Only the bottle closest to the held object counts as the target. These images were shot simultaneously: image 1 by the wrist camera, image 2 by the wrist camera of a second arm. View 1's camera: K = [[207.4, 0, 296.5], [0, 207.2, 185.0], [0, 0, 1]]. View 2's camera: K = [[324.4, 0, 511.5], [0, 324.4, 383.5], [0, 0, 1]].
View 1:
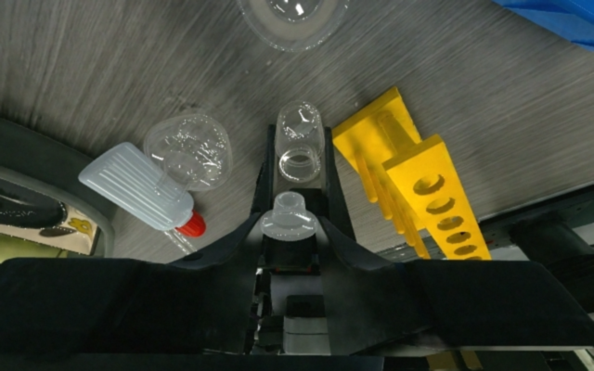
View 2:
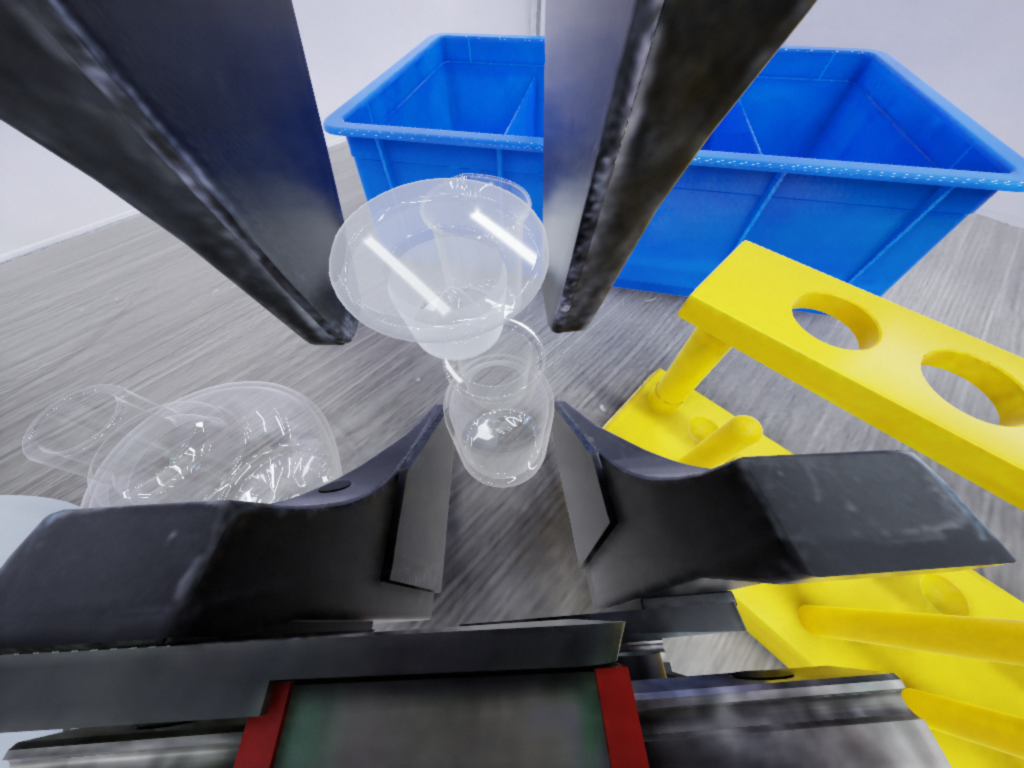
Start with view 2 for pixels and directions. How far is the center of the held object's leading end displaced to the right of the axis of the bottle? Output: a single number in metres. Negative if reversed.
-0.0081
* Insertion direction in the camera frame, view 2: [0.02, 0.53, 0.85]

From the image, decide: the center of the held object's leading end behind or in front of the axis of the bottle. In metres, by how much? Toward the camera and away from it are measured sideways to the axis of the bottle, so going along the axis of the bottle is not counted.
In front, 0.0089 m

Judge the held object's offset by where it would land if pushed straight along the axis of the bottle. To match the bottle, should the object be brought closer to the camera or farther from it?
Farther
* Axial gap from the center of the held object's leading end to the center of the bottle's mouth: 0.0257 m
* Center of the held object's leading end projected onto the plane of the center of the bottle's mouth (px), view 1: (290, 177)
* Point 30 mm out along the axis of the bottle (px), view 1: (299, 195)
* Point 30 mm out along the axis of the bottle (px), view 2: (485, 277)
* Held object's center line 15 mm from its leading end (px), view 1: (289, 218)
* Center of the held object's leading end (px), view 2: (458, 321)
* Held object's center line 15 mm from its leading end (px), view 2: (447, 273)
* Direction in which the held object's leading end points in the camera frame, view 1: [0.00, -0.76, 0.66]
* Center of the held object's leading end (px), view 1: (289, 200)
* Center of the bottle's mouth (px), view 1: (299, 167)
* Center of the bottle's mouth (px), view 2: (493, 353)
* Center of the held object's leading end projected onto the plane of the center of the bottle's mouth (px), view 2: (471, 380)

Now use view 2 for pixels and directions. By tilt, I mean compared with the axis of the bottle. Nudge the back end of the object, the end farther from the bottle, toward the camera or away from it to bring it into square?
Away from it

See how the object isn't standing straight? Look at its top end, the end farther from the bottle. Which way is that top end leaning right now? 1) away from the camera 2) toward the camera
2
